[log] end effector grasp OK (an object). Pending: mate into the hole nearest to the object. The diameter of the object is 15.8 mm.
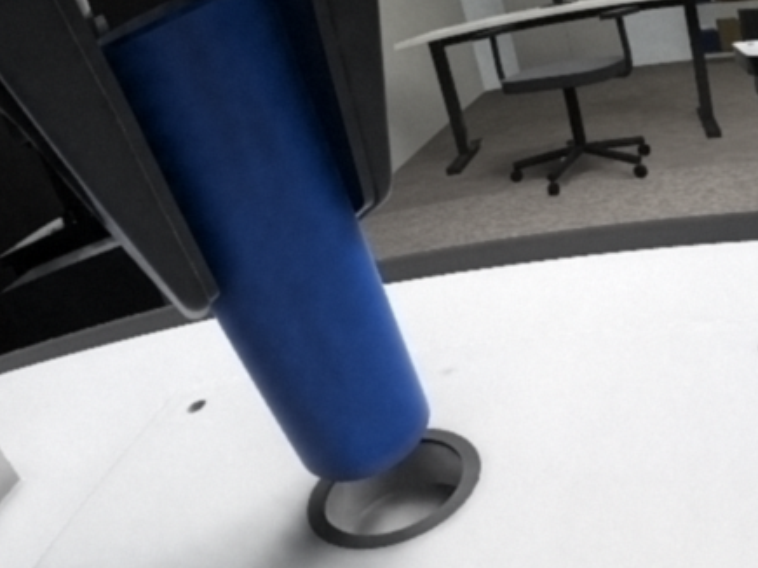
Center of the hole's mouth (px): (391, 483)
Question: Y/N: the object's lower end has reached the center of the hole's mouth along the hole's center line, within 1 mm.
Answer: No
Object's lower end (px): (363, 429)
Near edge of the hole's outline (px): (410, 526)
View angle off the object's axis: 48.7 deg
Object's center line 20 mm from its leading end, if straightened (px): (300, 271)
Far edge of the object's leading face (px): (347, 390)
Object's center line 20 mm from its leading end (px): (295, 289)
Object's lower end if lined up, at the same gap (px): (372, 436)
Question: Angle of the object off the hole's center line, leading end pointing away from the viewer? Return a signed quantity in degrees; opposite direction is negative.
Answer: 11.3
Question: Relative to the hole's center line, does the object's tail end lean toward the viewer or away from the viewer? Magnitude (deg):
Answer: 11.3 deg toward
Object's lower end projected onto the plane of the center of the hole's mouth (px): (382, 475)
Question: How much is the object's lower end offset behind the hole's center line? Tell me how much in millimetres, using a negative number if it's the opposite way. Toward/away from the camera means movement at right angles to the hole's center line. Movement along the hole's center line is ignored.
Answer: 2.2
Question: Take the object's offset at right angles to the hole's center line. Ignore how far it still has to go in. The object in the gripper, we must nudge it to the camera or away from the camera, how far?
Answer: To the camera, 2.2 mm.
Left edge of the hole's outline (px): (323, 512)
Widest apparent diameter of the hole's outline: 147 px
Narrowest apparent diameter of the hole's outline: 85 px
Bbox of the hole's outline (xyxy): [323, 438, 463, 535]
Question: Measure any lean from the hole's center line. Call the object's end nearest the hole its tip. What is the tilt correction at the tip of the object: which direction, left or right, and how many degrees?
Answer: Left, 3.0°
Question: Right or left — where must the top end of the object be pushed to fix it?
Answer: It must be pushed to the right.
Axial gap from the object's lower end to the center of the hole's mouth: 6.8 mm
